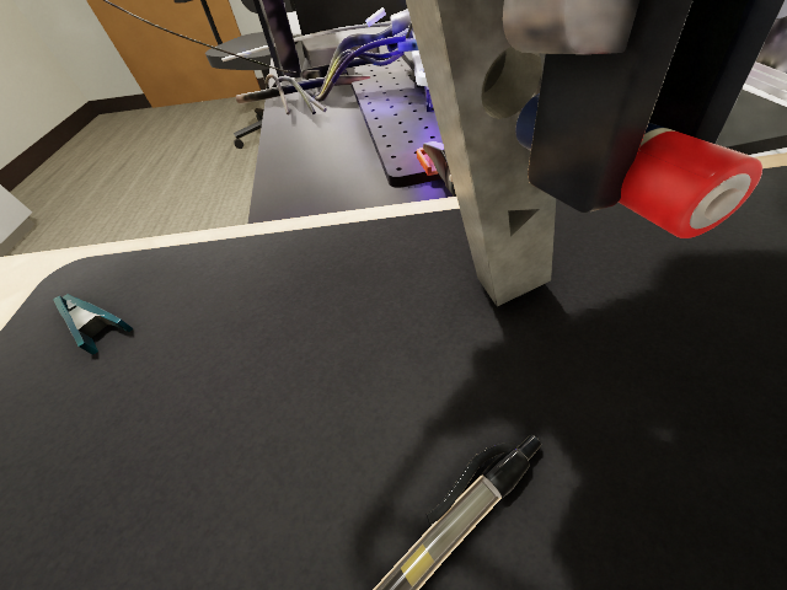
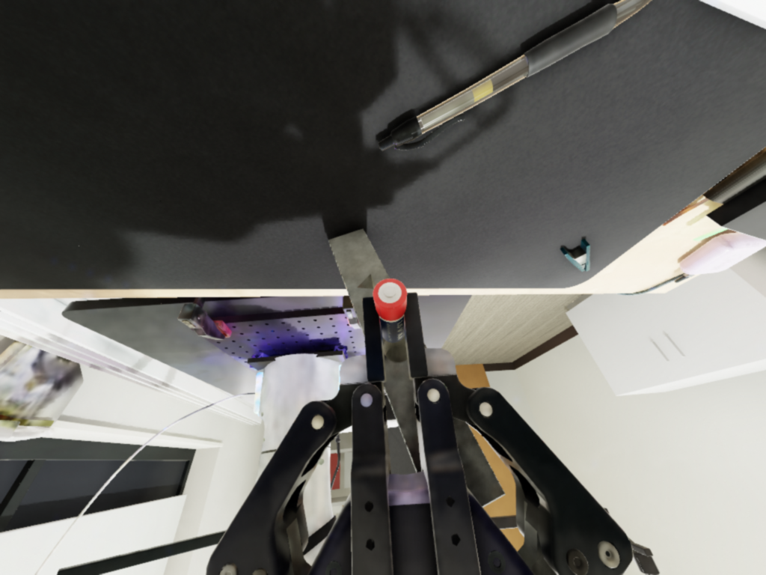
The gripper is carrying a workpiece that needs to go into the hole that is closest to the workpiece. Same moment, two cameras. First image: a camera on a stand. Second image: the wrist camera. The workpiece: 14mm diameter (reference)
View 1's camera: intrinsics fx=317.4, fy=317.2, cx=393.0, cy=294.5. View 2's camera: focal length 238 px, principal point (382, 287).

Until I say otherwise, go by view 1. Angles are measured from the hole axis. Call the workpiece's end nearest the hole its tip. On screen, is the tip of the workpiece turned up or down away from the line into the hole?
down
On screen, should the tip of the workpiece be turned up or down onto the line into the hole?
up
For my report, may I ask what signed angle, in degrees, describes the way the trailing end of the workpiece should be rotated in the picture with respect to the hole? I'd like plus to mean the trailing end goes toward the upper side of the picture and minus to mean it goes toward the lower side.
-5°
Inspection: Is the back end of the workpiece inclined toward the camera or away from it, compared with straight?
The back end is inclined 4° toward the camera.
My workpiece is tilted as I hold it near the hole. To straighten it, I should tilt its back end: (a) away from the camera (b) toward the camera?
a
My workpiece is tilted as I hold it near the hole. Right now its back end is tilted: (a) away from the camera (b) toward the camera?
b
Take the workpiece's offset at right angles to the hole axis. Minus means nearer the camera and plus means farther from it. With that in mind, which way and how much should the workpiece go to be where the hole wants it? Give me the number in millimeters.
-4.4 mm
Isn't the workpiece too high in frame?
No
